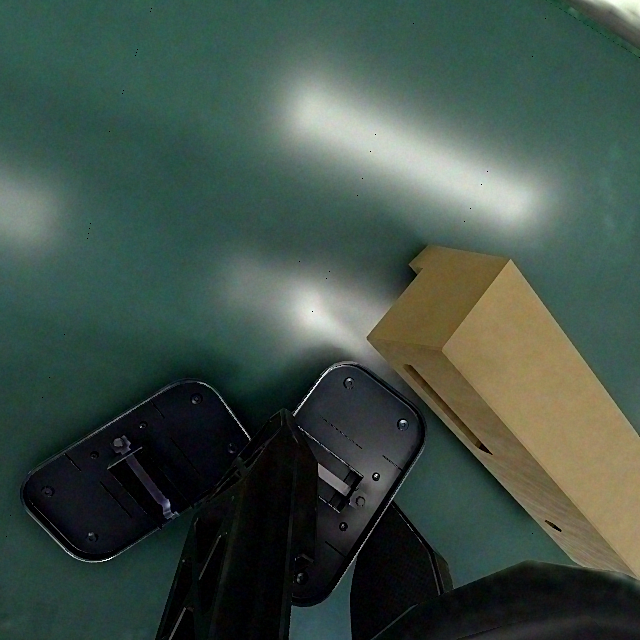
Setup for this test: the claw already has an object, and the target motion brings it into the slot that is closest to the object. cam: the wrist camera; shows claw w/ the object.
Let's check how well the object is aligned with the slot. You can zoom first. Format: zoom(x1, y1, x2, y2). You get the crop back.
zoom(260, 250, 550, 540)
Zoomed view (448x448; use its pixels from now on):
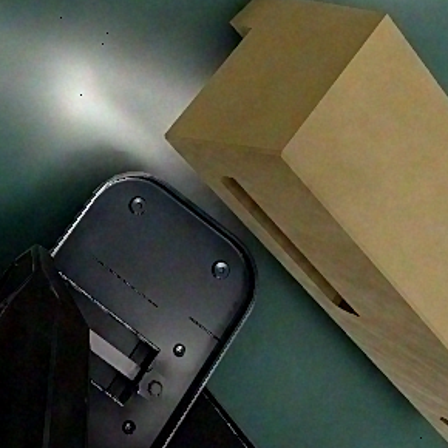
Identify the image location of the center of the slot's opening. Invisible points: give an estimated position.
(288, 247)
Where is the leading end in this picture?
(199, 210)
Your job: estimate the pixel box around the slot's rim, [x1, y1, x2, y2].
[218, 176, 359, 316]
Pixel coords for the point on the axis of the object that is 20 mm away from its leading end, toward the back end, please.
(145, 287)
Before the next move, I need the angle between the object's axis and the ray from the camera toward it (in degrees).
76 deg
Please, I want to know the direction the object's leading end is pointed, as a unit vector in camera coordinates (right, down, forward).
[0.59, -0.76, 0.27]
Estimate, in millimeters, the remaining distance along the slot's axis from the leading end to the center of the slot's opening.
2.8 mm
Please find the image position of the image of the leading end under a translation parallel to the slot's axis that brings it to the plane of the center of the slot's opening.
(207, 200)
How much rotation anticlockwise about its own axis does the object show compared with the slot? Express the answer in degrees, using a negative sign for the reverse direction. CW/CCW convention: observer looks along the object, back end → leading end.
21
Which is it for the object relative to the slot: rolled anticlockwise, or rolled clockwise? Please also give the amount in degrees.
Anticlockwise, 21 deg
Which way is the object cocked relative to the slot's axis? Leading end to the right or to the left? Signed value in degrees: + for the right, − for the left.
-3
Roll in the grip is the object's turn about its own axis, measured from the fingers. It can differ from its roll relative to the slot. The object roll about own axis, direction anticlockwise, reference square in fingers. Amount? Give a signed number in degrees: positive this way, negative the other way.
20
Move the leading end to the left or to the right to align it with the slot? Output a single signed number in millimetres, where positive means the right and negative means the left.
18.5
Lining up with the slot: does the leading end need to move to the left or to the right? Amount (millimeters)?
Right, 18.5 mm
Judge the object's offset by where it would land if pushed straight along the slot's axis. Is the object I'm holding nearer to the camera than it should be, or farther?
It's farther than it should be.
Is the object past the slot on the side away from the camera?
Yes
